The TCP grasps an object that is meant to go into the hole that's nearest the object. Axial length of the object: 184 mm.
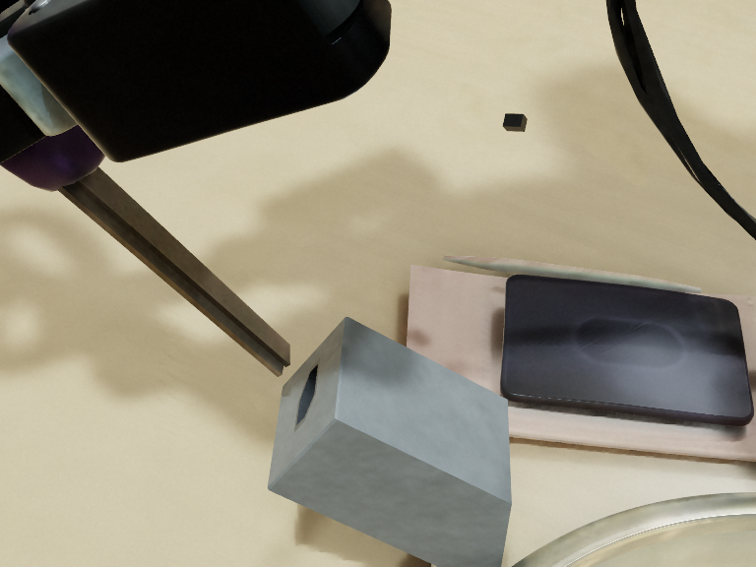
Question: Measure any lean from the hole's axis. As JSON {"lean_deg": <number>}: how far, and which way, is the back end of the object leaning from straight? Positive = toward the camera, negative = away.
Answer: {"lean_deg": 11}
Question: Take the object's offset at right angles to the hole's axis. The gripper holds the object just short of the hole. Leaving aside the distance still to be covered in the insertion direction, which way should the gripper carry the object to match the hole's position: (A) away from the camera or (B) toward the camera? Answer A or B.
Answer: B
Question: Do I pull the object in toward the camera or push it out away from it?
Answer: Pull it in toward the camera, 5.0 mm.
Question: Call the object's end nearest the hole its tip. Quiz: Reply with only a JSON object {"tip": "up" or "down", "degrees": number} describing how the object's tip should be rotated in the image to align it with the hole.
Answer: {"tip": "up", "degrees": 13}
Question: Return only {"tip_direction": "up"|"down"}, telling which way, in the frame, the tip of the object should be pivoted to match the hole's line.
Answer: {"tip_direction": "up"}
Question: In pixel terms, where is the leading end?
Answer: (286, 363)
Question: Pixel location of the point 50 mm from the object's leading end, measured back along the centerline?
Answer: (133, 228)
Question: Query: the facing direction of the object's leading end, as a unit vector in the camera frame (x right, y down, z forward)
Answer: [0.63, 0.62, 0.47]
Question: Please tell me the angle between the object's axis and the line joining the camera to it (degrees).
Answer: 63°
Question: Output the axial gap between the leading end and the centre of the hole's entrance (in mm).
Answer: 6.4 mm
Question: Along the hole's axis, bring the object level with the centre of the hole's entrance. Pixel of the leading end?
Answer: (309, 374)
